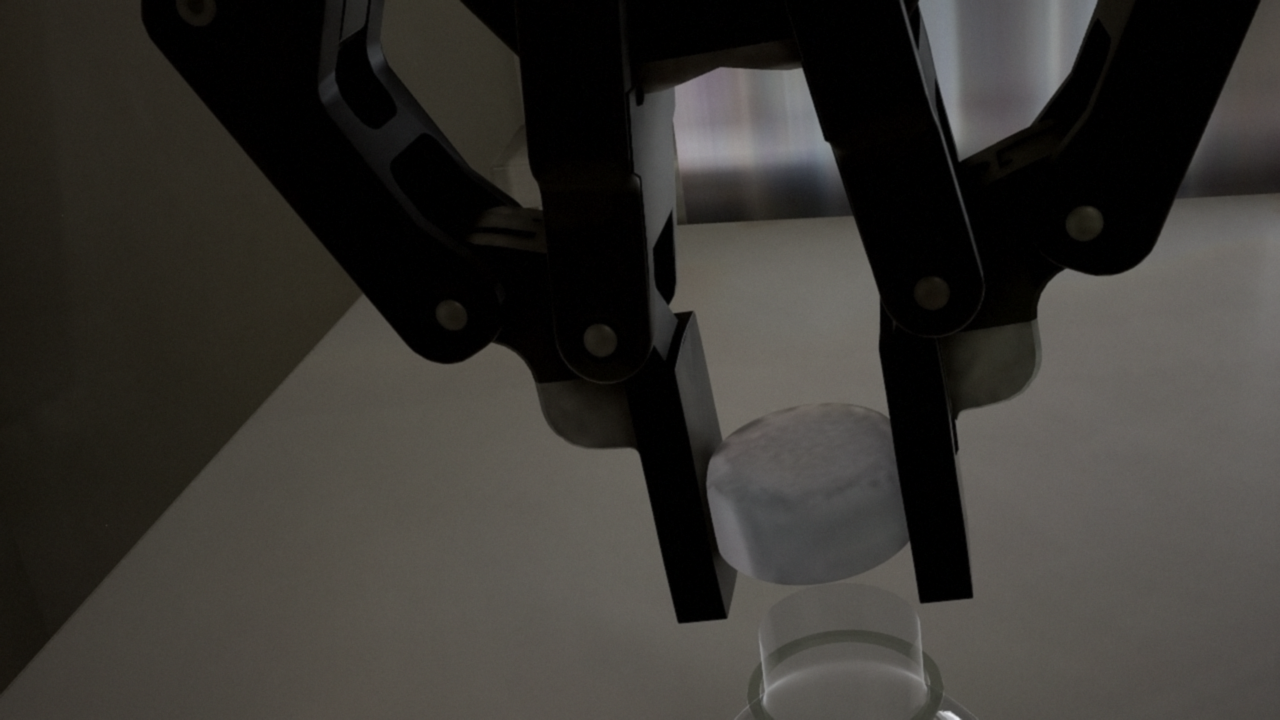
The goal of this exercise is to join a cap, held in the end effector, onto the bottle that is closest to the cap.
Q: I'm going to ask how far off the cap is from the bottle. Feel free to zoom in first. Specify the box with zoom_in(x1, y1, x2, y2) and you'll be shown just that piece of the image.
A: zoom_in(630, 380, 970, 720)
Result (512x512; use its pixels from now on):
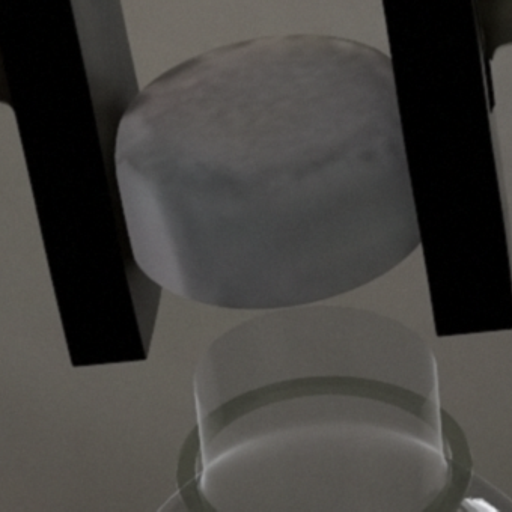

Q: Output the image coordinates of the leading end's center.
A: (284, 215)

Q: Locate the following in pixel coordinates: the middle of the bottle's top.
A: (314, 372)

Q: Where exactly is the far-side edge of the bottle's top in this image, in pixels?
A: (307, 305)

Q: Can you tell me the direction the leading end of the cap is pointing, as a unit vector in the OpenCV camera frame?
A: [0.22, 0.87, 0.45]

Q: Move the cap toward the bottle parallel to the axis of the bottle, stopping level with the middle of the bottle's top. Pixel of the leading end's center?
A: (298, 363)

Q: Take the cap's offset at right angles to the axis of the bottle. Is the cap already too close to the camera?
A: No

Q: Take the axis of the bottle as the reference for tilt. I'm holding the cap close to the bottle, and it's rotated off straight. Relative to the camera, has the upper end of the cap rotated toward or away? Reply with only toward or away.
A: toward

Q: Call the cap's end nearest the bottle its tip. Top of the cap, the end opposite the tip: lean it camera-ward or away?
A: Away

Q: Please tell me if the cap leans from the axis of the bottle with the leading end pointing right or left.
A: Right

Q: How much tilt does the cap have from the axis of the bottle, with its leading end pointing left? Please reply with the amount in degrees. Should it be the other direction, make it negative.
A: -5
